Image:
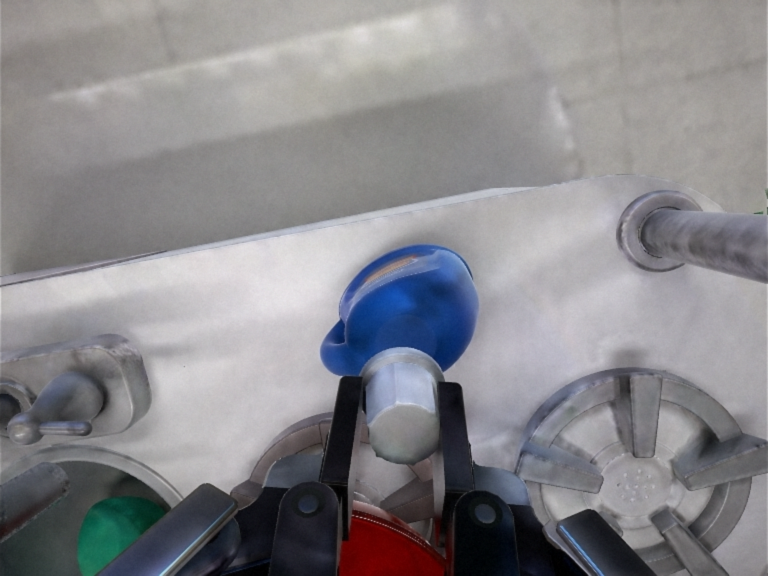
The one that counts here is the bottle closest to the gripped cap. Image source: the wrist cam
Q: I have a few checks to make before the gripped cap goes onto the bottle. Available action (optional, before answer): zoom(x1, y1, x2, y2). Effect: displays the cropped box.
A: zoom(260, 250, 490, 480)
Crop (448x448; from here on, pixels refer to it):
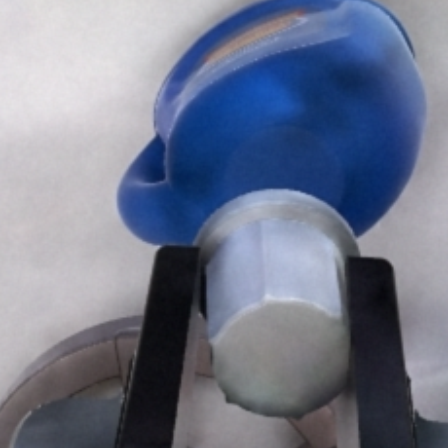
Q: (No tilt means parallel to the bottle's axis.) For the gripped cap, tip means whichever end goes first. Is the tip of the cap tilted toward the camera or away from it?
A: toward
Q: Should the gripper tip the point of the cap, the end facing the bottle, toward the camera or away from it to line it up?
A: Away from it
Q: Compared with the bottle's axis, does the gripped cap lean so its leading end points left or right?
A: Left
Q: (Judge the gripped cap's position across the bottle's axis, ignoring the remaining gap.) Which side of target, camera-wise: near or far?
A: Far.
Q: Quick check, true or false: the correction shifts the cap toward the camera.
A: True
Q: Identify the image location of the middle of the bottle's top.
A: (282, 183)
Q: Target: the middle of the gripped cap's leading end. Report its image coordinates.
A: (274, 262)
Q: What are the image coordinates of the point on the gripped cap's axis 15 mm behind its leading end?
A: (279, 321)
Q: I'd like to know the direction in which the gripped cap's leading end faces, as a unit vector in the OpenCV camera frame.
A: [-0.02, -0.36, 0.93]
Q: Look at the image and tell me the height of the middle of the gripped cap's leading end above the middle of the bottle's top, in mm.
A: 35.5
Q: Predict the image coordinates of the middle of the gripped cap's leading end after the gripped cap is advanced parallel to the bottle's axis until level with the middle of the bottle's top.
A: (281, 191)
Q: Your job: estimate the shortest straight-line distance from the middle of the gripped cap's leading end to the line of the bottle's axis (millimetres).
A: 1.6
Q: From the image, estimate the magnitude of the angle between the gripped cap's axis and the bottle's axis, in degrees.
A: 11
